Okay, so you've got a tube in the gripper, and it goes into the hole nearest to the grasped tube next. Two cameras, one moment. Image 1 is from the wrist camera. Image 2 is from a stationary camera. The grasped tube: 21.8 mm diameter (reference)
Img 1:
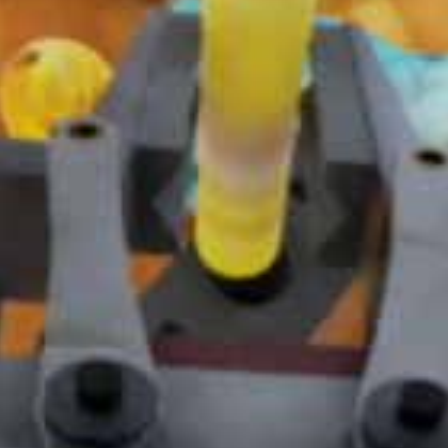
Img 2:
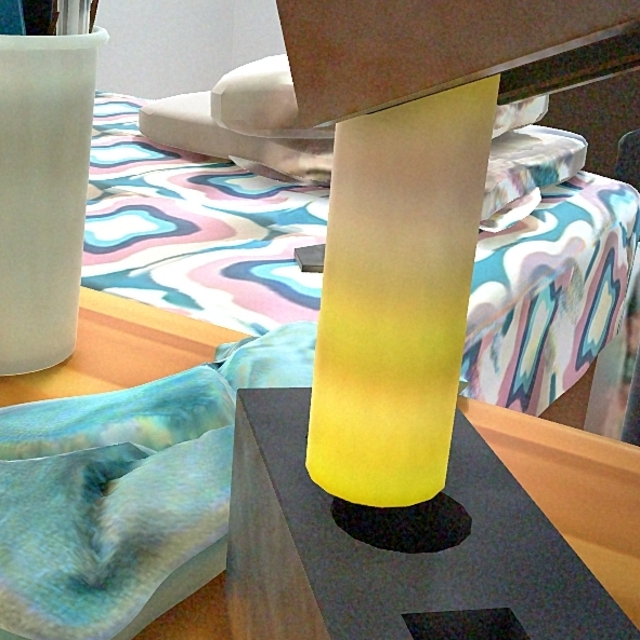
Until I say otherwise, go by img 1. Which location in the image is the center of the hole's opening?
[250, 269]

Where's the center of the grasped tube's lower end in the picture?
[237, 243]

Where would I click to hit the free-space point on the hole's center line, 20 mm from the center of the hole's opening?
[256, 227]

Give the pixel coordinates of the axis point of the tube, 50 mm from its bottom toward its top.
[248, 121]

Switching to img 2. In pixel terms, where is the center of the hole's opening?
[401, 514]

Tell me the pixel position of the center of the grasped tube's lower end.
[375, 471]

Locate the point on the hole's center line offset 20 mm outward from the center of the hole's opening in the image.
[415, 402]

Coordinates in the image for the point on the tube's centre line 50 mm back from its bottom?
[410, 161]

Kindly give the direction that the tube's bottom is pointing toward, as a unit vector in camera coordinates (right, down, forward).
[-0.07, 0.93, 0.37]

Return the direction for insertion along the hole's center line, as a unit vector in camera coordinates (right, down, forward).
[-0.07, 0.94, 0.34]

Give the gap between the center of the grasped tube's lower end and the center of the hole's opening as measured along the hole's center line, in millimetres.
7.9 mm

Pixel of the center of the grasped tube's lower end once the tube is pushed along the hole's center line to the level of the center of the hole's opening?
[370, 515]

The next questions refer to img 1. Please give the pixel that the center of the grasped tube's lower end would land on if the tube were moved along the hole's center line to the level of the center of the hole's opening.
[235, 259]

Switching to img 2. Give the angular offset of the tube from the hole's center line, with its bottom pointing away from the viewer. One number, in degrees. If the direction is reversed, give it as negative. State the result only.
+1.8

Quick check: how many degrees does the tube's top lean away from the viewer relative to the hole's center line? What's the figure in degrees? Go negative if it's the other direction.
-1.8

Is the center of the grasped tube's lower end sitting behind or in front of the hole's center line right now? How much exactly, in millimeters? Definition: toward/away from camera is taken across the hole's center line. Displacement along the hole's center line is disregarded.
In front, 1.5 mm

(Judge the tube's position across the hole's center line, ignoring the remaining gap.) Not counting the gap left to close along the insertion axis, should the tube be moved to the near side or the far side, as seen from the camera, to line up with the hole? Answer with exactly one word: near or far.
far

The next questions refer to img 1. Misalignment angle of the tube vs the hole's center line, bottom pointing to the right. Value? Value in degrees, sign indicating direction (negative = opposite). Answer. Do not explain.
+1.4

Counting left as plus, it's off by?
4.3 mm

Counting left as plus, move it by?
-4.3 mm
